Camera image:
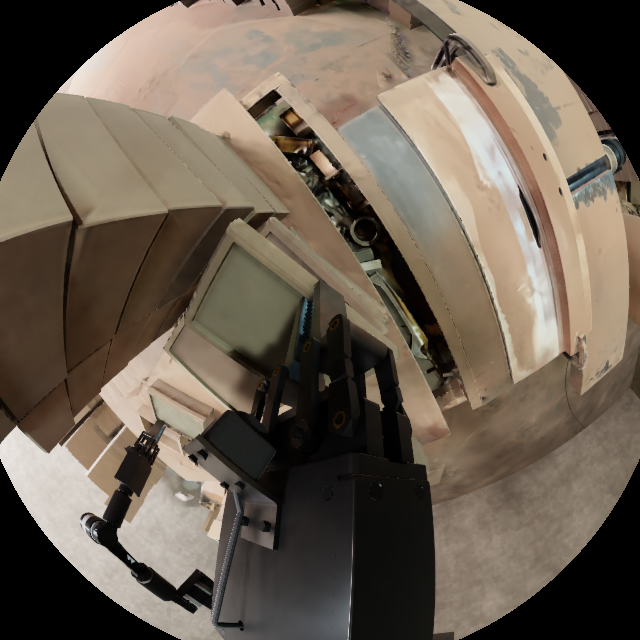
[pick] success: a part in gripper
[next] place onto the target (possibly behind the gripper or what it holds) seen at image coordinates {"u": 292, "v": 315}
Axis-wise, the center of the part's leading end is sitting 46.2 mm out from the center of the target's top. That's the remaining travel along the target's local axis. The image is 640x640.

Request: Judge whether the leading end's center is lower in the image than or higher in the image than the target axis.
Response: higher
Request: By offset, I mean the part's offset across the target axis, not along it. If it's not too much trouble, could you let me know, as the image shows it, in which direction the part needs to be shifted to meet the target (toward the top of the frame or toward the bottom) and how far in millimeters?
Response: Toward the bottom of the frame, 4.3 mm
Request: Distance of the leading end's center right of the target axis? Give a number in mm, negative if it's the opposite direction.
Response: 3.6
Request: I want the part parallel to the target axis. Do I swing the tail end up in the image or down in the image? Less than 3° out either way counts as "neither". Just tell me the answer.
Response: up
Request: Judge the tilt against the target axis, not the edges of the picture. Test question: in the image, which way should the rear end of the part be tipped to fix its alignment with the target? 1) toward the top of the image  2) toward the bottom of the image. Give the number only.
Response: 1
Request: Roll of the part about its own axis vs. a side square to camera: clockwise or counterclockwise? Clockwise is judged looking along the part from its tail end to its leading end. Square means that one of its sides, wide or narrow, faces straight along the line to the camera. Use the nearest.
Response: clockwise
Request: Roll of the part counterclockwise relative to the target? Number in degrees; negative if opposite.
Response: 1.2
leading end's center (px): (282, 331)
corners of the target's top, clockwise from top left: (269, 219), (387, 332), (312, 389), (210, 300)
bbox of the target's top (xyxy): [210, 219, 387, 389]
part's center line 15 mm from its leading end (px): (278, 342)
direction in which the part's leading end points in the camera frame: [0.17, -0.60, 0.79]
